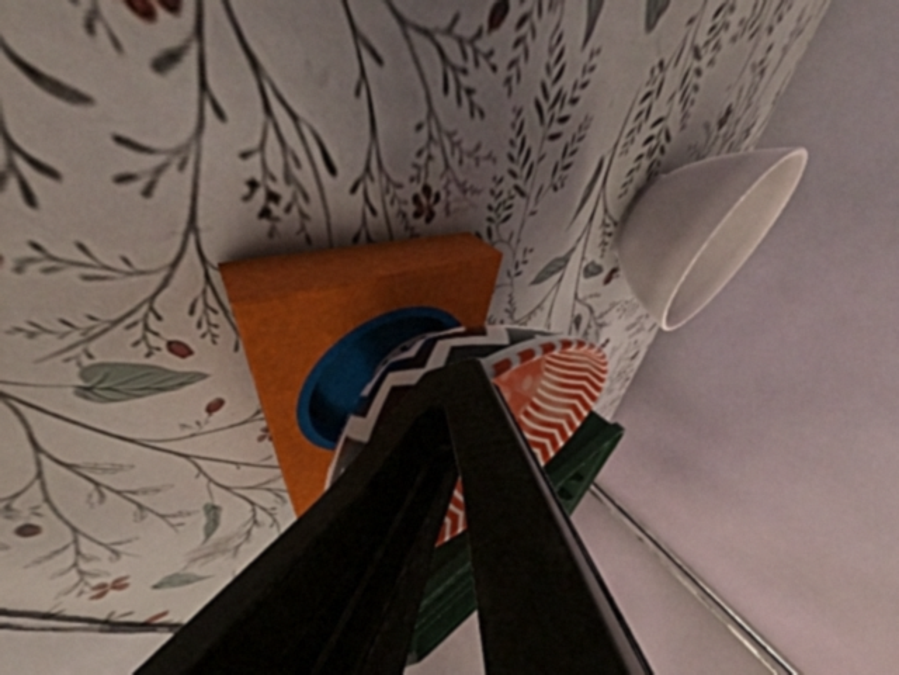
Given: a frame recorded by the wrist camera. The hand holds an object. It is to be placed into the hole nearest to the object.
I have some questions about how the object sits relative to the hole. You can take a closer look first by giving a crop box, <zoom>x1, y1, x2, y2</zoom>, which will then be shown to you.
<zoom>230, 220, 520, 510</zoom>
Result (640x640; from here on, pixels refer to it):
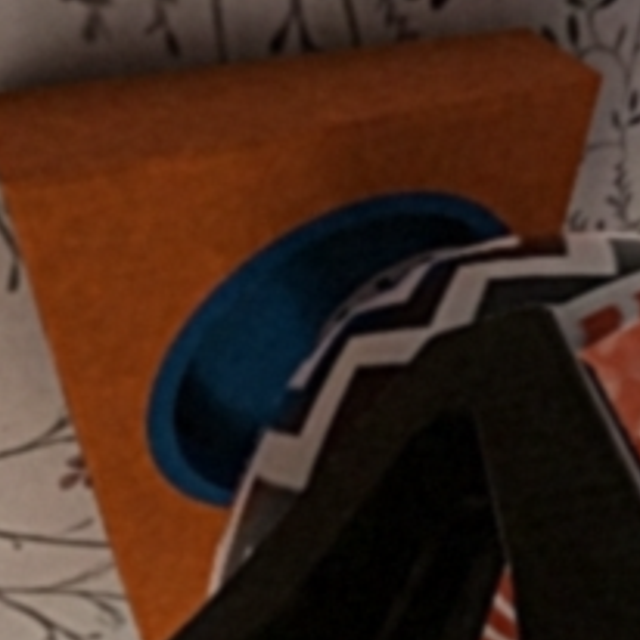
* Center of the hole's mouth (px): [360, 364]
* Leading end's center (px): [416, 340]
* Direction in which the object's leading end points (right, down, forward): [-0.53, -0.61, 0.59]
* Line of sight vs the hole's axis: 53.8°
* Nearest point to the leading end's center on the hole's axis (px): [368, 375]
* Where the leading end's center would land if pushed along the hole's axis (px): [407, 330]
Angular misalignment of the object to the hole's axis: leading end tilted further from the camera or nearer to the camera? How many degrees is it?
Nearer, 0.3°
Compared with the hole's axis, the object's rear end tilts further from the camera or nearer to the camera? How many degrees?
Further, 0.3°
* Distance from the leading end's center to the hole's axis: 12.1 mm
